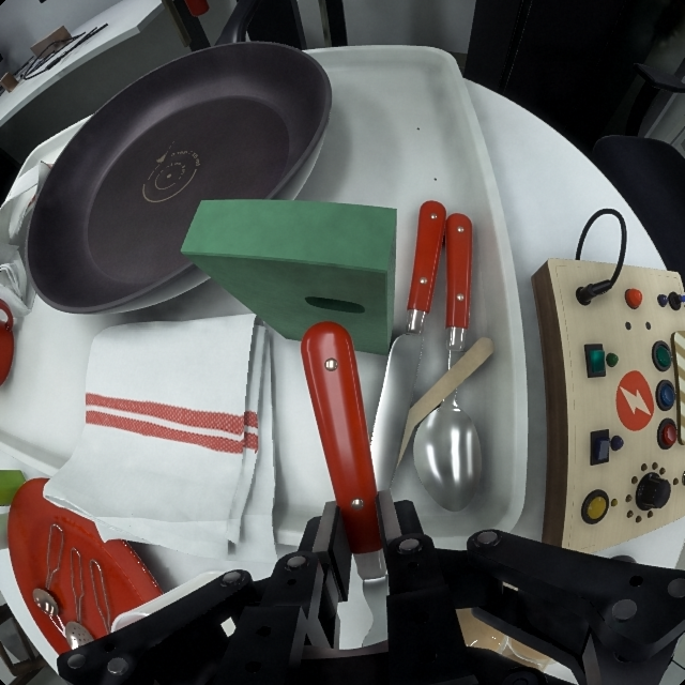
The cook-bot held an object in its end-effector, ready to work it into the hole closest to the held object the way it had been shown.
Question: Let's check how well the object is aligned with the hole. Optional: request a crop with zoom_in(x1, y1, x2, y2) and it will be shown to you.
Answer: zoom_in(160, 270, 420, 530)
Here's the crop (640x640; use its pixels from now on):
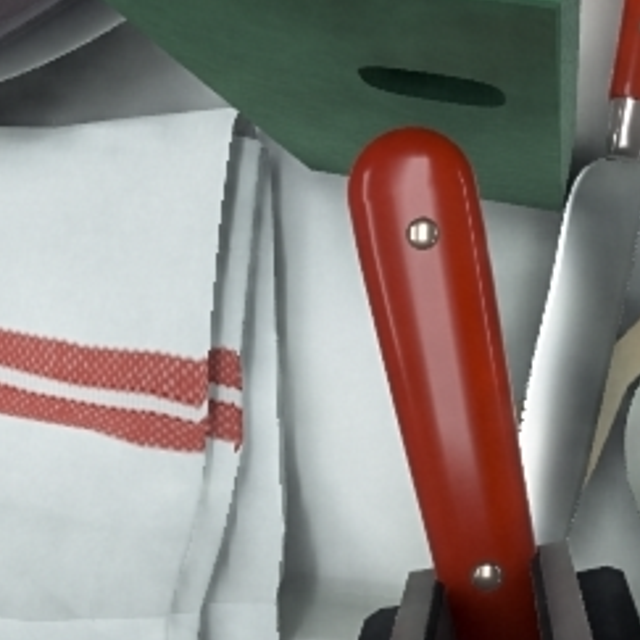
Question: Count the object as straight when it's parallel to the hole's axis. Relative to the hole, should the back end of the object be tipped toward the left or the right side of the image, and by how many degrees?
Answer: Toward the left side, 23 degrees
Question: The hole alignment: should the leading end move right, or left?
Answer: right
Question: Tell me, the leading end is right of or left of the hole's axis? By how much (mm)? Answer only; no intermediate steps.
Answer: left, 3.3 mm
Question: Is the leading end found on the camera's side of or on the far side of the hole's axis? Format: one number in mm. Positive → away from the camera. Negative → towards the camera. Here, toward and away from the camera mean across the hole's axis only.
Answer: 2.3
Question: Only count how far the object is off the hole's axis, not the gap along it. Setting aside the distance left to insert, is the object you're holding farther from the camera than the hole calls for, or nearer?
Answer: Farther
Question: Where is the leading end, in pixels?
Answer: (400, 130)
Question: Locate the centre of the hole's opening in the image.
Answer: (431, 87)
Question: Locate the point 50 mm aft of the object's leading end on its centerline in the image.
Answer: (465, 459)
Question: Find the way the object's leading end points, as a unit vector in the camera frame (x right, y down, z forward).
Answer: [-0.20, -0.96, 0.19]
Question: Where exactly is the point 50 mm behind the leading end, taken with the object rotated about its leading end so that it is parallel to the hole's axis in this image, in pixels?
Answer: (330, 458)
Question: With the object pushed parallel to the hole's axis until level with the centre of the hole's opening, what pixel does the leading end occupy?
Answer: (409, 87)
